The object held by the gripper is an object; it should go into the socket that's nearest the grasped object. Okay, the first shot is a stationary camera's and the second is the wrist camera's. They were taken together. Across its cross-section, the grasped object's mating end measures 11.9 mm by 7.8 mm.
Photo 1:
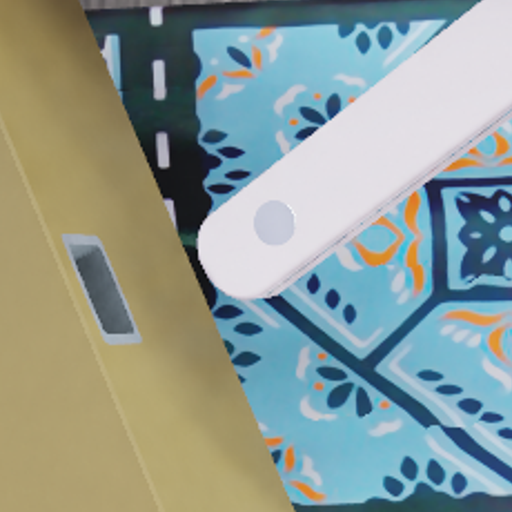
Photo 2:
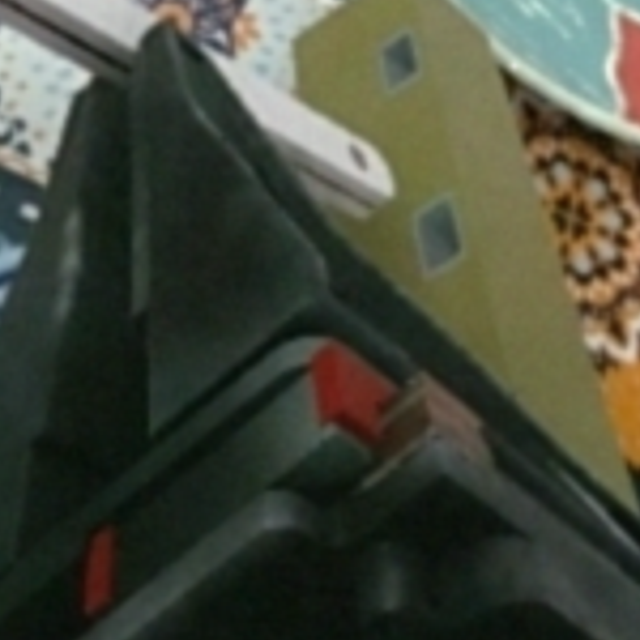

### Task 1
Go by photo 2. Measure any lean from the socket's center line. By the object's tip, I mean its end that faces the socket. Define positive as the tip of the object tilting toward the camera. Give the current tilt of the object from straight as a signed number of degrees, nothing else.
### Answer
-8
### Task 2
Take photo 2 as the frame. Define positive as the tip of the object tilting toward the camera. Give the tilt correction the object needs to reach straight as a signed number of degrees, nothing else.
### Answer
8
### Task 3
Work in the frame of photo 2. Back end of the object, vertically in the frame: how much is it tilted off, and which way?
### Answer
5°, down
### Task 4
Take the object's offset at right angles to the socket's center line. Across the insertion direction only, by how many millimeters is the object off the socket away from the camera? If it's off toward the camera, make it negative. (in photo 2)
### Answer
+5.7 mm
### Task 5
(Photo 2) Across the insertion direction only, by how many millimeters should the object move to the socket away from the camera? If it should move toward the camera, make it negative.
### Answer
-5.7 mm
